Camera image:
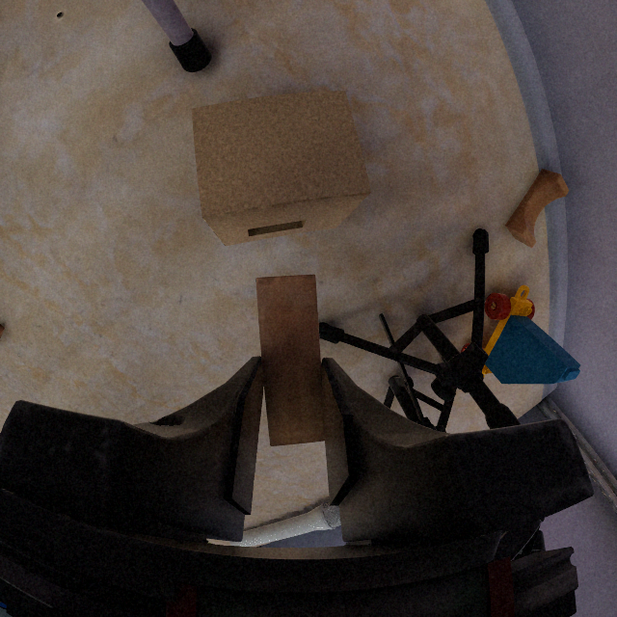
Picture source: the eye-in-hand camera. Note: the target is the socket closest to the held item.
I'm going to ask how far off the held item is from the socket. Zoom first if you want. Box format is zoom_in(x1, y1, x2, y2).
zoom_in(120, 160, 470, 510)
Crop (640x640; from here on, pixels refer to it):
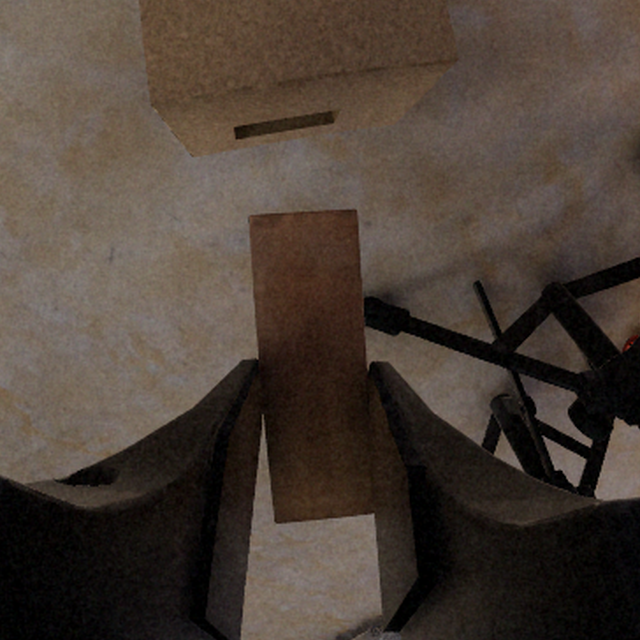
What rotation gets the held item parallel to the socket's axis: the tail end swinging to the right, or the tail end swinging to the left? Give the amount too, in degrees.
Right, 7°
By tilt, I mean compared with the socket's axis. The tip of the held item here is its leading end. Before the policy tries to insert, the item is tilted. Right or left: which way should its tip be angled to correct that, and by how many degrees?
Left, 7 degrees
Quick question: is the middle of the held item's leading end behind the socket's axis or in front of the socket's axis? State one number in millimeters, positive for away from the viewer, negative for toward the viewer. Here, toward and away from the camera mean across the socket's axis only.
-1.6
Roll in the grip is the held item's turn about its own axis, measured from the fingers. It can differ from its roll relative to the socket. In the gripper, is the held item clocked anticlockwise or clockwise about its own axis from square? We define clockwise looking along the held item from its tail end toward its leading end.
Clockwise
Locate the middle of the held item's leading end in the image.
(301, 213)
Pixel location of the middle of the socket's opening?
(286, 124)
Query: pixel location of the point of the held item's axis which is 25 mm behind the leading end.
(308, 316)
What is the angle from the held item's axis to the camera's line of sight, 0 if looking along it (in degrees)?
87°
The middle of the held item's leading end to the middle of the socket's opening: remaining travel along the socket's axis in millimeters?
22.5 mm
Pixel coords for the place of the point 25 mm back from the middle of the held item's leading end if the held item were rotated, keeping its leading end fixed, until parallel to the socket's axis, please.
(320, 314)
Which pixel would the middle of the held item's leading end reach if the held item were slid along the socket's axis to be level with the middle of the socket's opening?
(285, 123)
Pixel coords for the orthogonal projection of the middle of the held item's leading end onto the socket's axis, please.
(301, 213)
